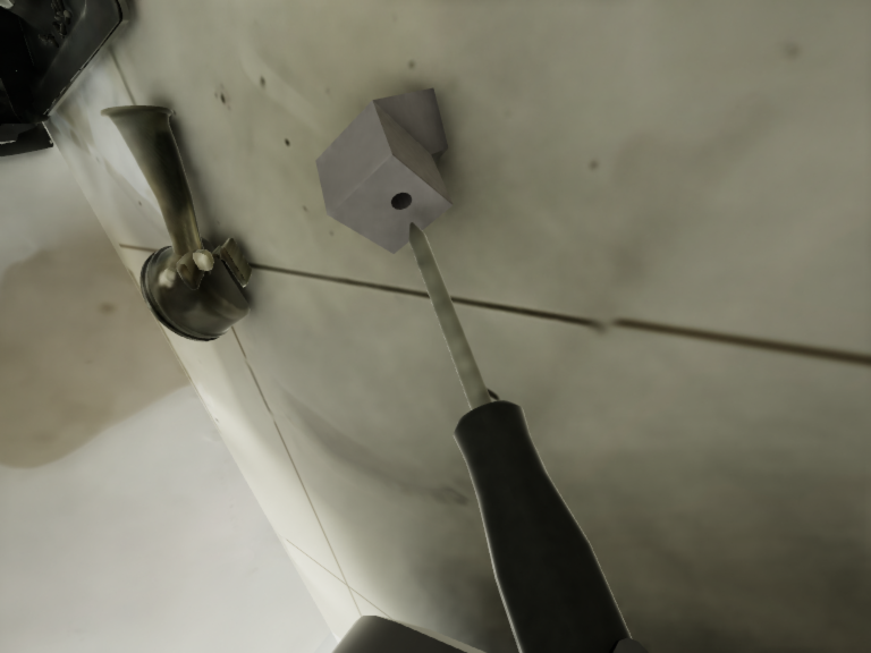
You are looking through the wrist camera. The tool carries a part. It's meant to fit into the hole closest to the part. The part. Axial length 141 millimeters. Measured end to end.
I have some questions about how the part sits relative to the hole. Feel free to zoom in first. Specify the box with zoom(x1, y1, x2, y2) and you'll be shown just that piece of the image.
zoom(310, 150, 480, 320)
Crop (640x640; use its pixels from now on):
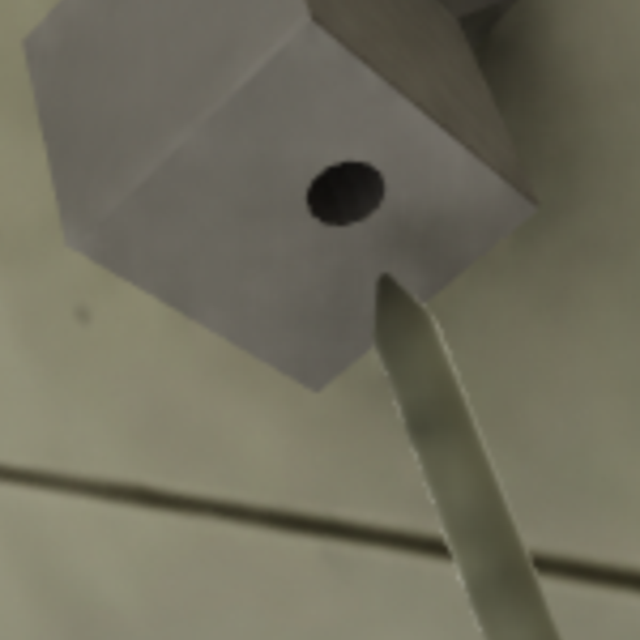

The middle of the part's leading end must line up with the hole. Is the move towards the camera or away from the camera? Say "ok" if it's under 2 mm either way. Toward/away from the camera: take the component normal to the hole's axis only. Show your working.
Leading end at (384, 279), hole at (346, 194)
Gap along the axis ≈ 6.7 mm
Pushed straight in, it lands at (363, 221)
Its miss has a component of 31.5 px away from the camera
Scale that way ≈ 9.72 px/mm
Offset = 31.5 / 9.72 = 3.2 mm
Answer: towards

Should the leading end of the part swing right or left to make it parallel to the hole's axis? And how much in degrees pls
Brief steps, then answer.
Leading end at (384, 279)
20 mm back along its center line: (458, 471)
If it were straight, that would be at (453, 471)
The difference has a component of 4.4 px right
At about 14.06 px/mm, that's 4.4 / 14.06 = 0.3 mm
Its back end leans asin(0.3 / 20) = 1° that way, so its leading end points left
Answer: 1° right

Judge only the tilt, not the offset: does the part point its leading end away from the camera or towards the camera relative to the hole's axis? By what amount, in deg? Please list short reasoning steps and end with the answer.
If it were straight, the part would be seen about 45° from end-on
It's seen about 46° from end-on
Its back end leans 46 - 45 = 1° away from the camera, so its leading end points towards the camera
Answer: 1° towards

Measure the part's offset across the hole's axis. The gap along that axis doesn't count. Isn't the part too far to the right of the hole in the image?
Yes

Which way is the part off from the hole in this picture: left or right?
right

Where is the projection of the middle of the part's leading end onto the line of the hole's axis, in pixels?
(366, 252)
